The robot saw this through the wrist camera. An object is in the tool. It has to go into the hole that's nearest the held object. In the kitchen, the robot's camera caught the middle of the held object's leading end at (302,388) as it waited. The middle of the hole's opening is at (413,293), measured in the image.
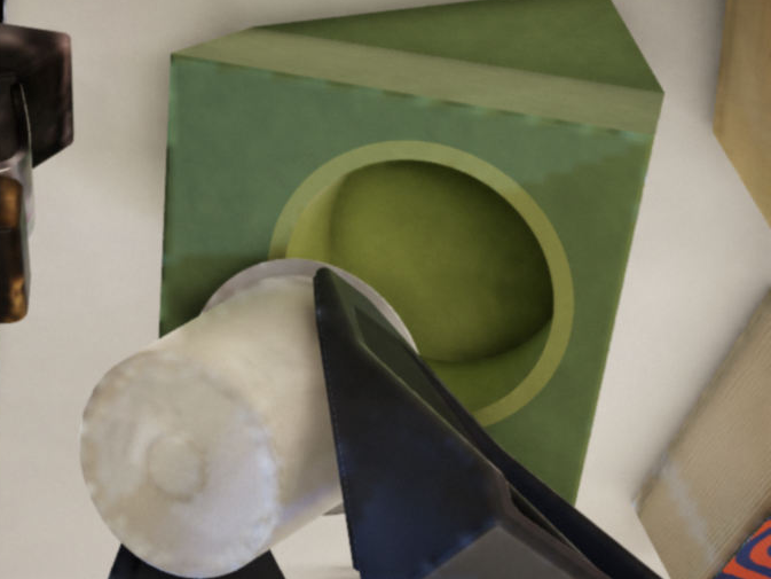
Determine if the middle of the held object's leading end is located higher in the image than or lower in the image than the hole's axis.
lower
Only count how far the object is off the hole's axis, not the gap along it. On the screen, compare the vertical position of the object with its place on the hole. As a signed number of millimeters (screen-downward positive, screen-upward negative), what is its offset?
+18.8 mm
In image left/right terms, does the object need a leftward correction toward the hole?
No
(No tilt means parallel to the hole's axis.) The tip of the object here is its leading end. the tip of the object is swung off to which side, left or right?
right
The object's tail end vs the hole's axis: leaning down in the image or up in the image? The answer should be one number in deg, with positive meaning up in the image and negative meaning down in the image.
9
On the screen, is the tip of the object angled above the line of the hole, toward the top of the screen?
No
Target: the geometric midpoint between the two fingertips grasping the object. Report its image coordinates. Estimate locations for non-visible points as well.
(264,359)
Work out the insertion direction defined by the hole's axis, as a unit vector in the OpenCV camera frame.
[0.33, -0.31, 0.89]
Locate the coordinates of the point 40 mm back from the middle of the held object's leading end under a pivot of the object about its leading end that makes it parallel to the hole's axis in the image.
(213,497)
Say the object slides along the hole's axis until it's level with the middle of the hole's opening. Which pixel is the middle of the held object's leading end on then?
(316,370)
